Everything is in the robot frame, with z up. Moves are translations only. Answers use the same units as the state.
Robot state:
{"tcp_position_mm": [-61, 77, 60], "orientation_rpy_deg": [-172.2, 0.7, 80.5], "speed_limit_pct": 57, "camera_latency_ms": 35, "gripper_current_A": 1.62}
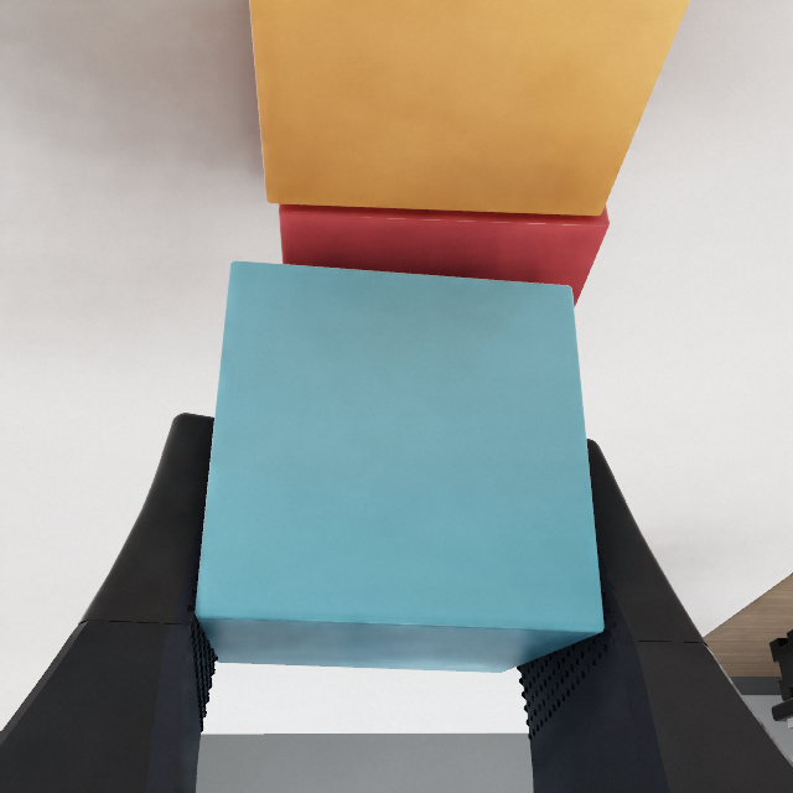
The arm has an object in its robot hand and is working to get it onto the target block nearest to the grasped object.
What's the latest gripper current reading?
1.62 A
